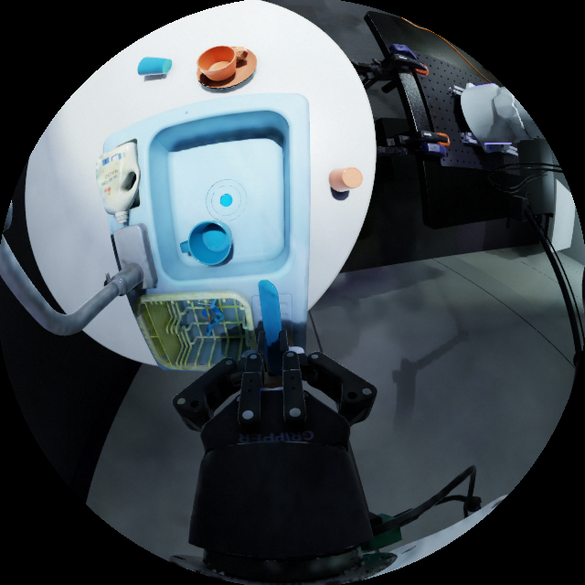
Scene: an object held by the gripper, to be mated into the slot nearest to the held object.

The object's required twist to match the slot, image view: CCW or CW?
CCW
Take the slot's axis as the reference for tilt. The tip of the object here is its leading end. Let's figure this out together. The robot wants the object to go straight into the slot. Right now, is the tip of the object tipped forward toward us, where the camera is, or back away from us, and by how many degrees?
Forward toward us, 9 degrees.
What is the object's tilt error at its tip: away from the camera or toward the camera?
The tip is off by 9° toward the camera.
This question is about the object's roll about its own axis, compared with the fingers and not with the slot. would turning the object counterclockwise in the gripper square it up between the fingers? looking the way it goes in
yes
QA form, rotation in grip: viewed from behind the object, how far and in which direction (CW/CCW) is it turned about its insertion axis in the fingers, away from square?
17° CW
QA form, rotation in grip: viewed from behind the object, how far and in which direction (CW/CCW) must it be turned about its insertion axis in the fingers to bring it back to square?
17° CCW
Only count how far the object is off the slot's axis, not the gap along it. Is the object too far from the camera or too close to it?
Too close to the camera, by 4.0 mm.
